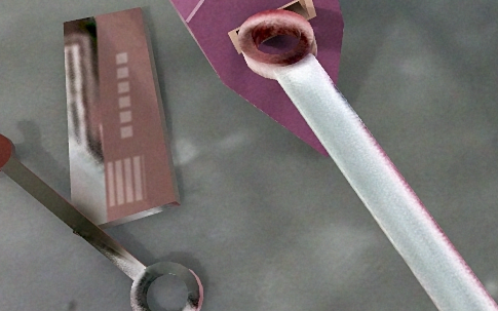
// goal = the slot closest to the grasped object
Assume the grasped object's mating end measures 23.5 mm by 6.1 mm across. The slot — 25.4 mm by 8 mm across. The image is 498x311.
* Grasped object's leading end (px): (261, 20)
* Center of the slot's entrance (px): (273, 23)
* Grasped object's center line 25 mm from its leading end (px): (298, 71)
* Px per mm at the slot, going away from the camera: 2.5
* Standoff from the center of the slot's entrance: 1.6 mm
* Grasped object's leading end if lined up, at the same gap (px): (276, 27)
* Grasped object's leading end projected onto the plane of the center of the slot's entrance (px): (259, 17)
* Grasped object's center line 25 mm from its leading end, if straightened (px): (300, 77)

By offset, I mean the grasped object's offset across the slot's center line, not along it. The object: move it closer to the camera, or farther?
Farther

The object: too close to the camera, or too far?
Too close

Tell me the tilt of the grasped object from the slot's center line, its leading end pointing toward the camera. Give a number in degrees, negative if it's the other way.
-6

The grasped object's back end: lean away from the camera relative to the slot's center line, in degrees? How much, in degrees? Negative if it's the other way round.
-6
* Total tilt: 6°
